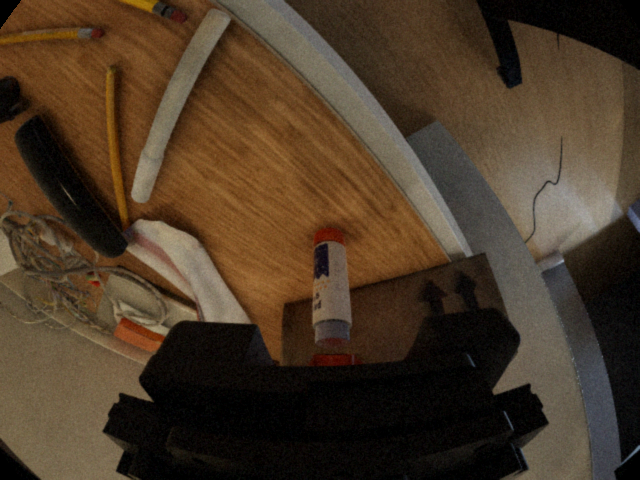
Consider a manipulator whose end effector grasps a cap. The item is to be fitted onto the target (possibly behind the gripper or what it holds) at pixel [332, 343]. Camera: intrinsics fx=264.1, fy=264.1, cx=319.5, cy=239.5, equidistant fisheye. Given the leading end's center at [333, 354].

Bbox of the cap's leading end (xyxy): [312, 353, 355, 355]
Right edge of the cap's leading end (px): [355, 353]
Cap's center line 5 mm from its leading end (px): [333, 362]
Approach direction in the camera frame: [0.01, -0.75, 0.66]
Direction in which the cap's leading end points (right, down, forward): [0.00, -0.92, 0.39]
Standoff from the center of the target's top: 7 mm
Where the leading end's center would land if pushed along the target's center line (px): [333, 343]
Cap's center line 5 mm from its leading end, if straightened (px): [333, 362]
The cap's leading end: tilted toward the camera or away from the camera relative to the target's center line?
Toward
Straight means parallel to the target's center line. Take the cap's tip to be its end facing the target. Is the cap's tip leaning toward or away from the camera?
It's leaning toward the camera.
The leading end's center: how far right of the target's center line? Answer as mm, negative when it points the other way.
1
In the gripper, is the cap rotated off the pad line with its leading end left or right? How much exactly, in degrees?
1.2° right
